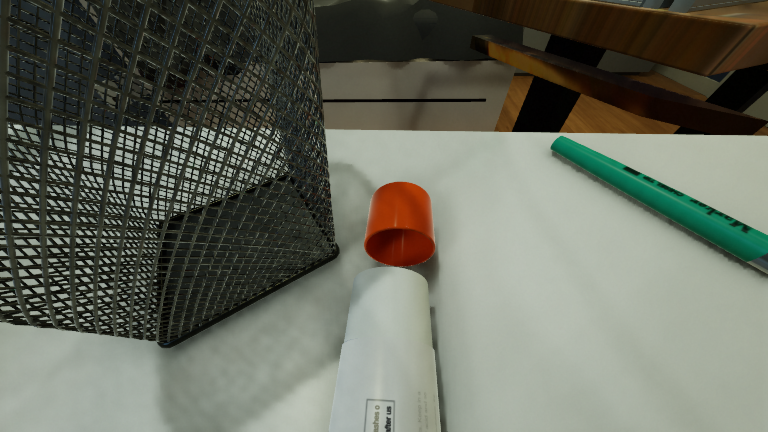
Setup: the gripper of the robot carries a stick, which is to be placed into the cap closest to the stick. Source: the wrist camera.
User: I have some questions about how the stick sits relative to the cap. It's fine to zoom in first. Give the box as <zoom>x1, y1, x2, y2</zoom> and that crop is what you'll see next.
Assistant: <zoom>230, 82, 580, 432</zoom>
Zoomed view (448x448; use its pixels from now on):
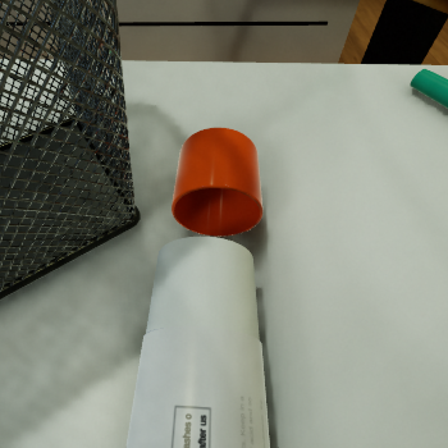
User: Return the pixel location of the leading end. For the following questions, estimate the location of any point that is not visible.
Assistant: (205, 260)
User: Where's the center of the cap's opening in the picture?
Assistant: (216, 214)
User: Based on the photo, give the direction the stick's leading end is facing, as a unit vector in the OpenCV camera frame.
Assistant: [0.06, -0.74, 0.67]
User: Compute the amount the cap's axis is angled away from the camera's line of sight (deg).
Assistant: 57.1°
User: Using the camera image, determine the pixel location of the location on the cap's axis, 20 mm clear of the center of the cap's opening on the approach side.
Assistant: (214, 280)
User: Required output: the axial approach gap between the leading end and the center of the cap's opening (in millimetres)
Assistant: 15.6 mm
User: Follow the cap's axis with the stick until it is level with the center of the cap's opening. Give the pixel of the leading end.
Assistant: (208, 210)
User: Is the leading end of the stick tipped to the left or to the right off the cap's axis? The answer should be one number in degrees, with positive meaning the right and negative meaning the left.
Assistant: -0.9
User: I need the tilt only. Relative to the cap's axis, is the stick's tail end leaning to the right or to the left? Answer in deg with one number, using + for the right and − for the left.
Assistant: 0.9
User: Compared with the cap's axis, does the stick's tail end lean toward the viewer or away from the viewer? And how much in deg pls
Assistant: Toward, 1.3°
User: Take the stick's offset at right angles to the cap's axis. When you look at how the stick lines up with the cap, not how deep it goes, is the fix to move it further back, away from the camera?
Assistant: Yes
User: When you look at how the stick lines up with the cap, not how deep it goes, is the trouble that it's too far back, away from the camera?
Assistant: No
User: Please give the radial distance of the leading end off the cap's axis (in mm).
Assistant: 3.1 mm
